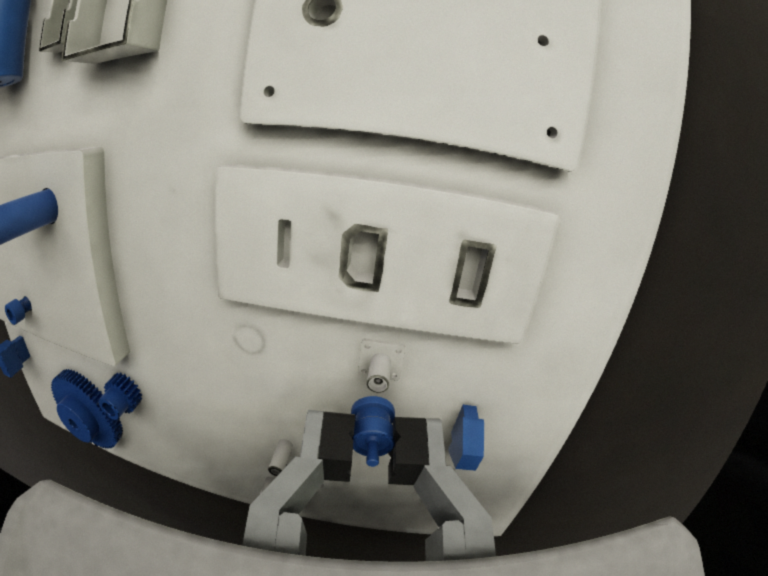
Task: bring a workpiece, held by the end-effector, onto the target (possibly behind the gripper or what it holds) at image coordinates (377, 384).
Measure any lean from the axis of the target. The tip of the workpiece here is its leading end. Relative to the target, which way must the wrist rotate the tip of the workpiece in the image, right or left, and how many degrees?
Right, 5 degrees

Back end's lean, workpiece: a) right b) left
a

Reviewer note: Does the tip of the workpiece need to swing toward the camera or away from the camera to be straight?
The tip needs to swing 3° away from the camera.
